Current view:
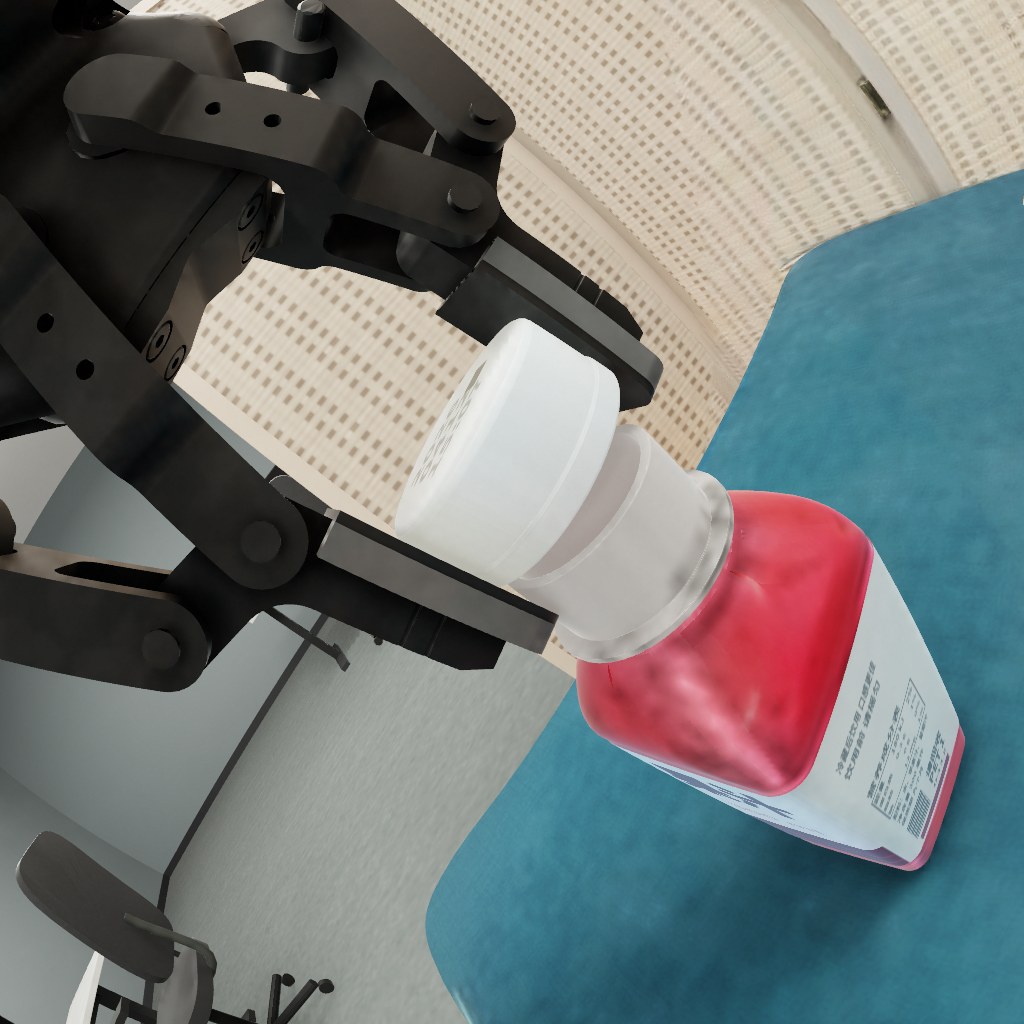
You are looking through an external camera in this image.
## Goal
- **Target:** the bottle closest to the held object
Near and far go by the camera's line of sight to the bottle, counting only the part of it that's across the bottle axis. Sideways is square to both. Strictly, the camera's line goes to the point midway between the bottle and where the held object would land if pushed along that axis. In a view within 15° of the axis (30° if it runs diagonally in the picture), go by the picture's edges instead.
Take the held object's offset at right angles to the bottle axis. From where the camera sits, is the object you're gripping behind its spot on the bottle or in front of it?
Behind
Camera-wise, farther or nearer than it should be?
Farther
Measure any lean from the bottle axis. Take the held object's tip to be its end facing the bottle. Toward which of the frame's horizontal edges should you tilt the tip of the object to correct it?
Toward the bottom edge
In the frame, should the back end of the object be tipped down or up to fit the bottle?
up
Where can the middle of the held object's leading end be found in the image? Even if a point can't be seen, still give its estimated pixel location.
(541, 474)
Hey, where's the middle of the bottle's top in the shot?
(569, 501)
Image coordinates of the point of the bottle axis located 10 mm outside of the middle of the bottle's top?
(525, 463)
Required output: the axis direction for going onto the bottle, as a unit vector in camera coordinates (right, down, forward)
[0.73, 0.59, 0.33]
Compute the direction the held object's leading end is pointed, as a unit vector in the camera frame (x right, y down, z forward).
[0.84, 0.45, 0.31]
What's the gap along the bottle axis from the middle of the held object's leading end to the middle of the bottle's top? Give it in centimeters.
0.62 cm
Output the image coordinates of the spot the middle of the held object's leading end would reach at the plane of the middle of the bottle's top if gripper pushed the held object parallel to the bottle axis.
(567, 497)
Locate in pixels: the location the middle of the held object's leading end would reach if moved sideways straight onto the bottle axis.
(543, 478)
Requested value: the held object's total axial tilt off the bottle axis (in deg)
10 degrees
